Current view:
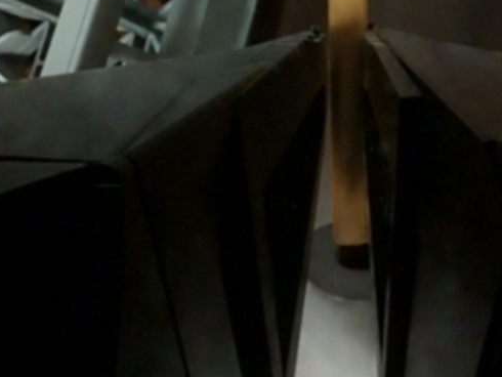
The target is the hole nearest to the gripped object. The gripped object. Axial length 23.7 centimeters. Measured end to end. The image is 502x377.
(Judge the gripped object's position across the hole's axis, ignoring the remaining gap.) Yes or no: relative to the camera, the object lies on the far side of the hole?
No
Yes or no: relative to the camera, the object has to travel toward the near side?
No
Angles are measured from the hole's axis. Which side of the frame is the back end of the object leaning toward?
Left
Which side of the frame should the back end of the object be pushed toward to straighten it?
Right
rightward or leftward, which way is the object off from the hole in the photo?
leftward
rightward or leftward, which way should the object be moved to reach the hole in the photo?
rightward
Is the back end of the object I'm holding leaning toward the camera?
No.
